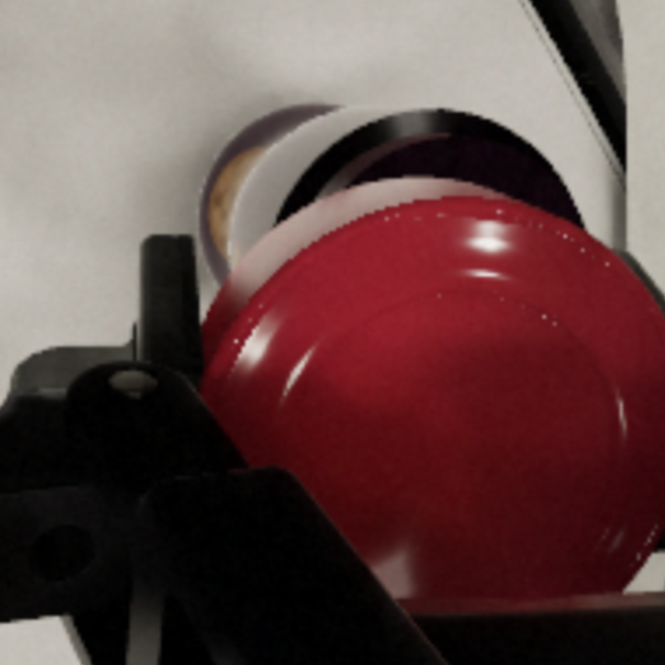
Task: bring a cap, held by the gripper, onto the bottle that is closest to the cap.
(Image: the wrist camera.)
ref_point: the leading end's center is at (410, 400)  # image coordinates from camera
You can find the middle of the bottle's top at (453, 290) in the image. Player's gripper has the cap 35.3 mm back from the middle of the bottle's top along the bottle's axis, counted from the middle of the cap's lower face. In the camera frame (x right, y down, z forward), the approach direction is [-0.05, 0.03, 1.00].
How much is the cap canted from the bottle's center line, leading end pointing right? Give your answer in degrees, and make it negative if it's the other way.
4
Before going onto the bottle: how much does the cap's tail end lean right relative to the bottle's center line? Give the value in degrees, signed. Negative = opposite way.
-4
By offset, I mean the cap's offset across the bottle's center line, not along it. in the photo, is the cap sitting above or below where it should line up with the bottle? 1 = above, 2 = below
2
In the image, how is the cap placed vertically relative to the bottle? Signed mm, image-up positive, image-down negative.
-6.8 mm
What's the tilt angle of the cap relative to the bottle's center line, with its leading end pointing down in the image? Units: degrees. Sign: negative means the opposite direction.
-2
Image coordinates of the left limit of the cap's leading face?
(184, 404)
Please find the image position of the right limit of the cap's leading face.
(622, 391)
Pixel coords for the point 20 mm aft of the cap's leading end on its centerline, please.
(448, 452)
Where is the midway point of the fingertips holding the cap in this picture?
(380, 306)
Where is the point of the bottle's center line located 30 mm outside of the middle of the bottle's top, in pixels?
(525, 326)
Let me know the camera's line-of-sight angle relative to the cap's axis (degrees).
18°
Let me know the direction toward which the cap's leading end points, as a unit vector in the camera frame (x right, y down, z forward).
[0.02, 0.00, 1.00]
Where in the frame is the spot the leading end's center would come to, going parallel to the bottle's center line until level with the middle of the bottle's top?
(344, 343)
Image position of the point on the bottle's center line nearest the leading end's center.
(540, 334)
